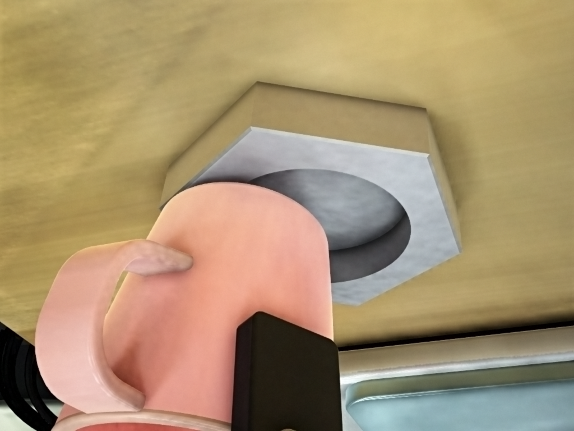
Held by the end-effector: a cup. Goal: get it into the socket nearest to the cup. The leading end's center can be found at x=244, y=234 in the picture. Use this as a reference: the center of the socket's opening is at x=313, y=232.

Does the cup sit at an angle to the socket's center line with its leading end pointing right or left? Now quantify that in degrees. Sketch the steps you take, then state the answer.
Leading end at x=244, y=234
50 mm back along its center line: x=206, y=404
If it were straight, that would be at x=221, y=406
The difference has a component of 15.0 px left
At about 4.25 px/mm, that's 15.0 / 4.25 = 3.5 mm
Its tail end leans asin(3.5 / 50) = 4° that way, so its leading end points right
Answer: right, 4 degrees
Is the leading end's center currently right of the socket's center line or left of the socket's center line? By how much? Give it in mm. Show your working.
Leading end at x=244, y=234, socket at x=313, y=232
Gap along the axis ≈ 3.9 mm
Pushed straight in, it lands at x=246, y=223
Its miss has a component of 67.5 px left
Scale that way ≈ 3.52 px/mm
Offset = 67.5 / 3.52 = 19.2 mm
Answer: left, 19.2 mm
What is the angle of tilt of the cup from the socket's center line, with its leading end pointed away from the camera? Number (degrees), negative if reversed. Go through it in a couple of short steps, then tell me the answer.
Leading end at x=244, y=234
50 mm back along its center line: x=206, y=404
If it were straight, that would be at x=221, y=406
The difference has a component of 0.6 px closer to the camera
At about 1.6 px/mm, that's 0.6 / 1.6 = 0.4 mm
Its tail end leans asin(0.4 / 50) = 0° that way
Answer: 0
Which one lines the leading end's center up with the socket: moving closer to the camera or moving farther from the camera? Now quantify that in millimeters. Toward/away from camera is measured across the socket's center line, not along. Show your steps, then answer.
Leading end at x=244, y=234, socket at x=313, y=232
Gap along the axis ≈ 3.9 mm
Pushed straight in, it lands at x=246, y=223
Its miss has a component of 2.7 px closer to the camera
Scale that way ≈ 2.07 px/mm
Offset = 2.7 / 2.07 = 1.3 mm
Answer: farther, 1.3 mm
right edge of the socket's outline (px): x=408, y=241
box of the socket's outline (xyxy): [217, 168, 410, 283]
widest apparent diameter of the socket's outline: 194 px
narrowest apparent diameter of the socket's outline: 114 px
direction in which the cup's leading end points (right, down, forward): [0.14, -0.78, 0.61]
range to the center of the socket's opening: 19.5 cm
